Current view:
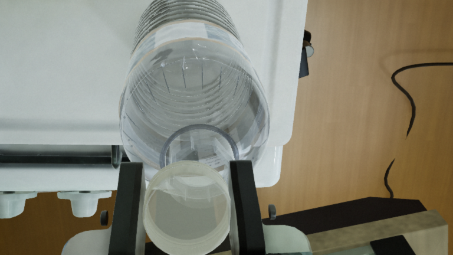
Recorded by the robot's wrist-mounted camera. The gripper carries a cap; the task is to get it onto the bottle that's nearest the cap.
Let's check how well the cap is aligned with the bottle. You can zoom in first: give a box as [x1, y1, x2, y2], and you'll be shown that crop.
[120, 85, 290, 255]
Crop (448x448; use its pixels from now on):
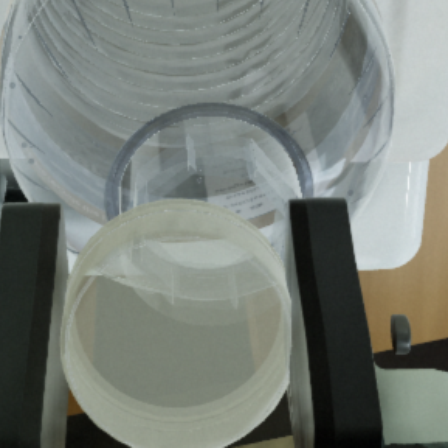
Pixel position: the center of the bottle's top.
(214, 238)
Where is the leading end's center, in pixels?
(178, 310)
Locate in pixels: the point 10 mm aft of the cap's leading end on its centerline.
(179, 337)
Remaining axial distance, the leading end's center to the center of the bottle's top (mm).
13.2 mm
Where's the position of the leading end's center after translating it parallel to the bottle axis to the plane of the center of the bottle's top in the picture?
(175, 256)
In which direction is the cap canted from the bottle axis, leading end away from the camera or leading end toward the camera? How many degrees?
Away, 13°
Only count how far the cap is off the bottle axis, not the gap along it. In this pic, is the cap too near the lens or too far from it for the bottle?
Too far
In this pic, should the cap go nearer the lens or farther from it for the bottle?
Nearer
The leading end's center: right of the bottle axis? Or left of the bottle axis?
Left
